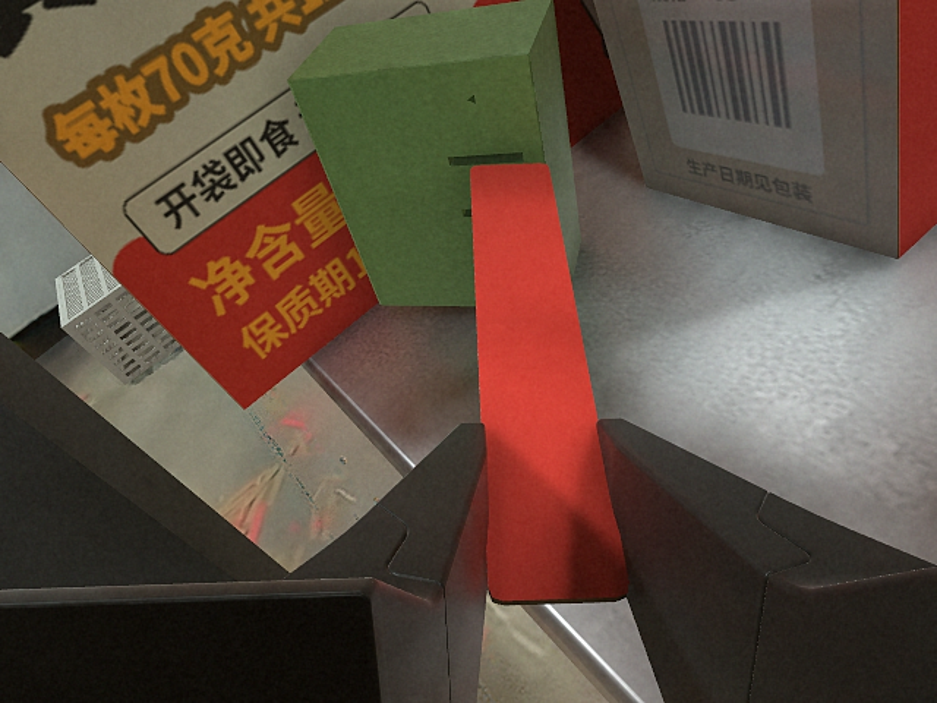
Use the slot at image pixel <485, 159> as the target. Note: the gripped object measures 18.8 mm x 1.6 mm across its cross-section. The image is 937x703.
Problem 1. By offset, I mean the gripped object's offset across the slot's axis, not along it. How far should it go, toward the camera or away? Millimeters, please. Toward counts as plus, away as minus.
-5.8 mm

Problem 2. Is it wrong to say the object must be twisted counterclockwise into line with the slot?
No

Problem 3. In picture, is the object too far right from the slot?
Yes

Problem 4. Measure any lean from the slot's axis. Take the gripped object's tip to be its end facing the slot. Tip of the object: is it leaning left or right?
Left.

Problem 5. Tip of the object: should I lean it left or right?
Right.

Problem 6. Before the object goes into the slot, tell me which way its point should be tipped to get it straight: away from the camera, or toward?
Toward

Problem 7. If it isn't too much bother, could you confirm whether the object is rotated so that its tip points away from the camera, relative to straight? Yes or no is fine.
Yes

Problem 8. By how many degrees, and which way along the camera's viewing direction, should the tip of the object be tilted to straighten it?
6° toward the camera
